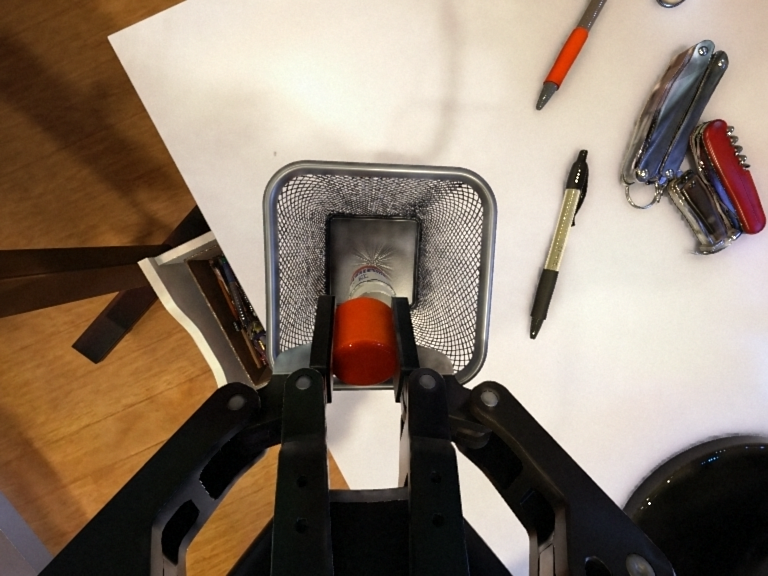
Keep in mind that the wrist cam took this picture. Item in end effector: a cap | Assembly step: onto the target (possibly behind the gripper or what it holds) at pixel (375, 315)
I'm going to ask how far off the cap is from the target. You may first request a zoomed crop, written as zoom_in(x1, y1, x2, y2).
zoom_in(310, 240, 430, 360)
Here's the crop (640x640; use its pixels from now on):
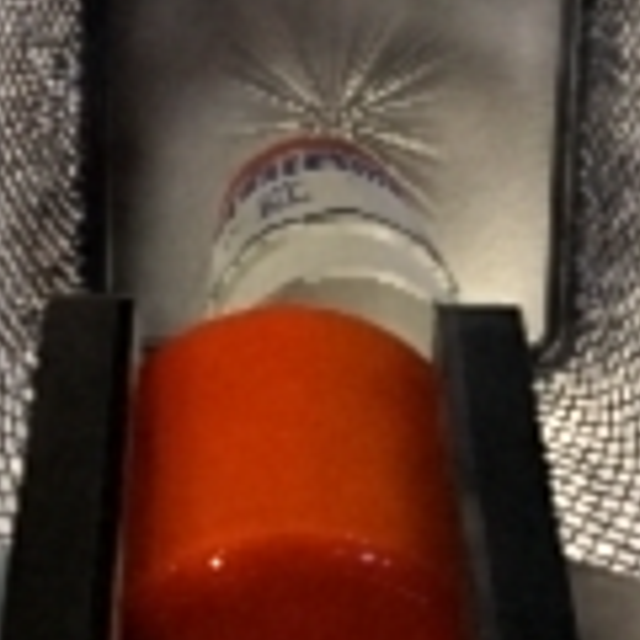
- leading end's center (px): x=286, y=432
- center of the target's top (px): x=348, y=401
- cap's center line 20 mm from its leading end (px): x=291, y=623
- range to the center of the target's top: 15.9 cm
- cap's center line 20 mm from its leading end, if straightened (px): x=289, y=504
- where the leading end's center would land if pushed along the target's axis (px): x=285, y=403
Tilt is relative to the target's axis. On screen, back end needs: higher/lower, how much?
Higher, 29°
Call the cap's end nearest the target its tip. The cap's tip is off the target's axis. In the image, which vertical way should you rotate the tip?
Down
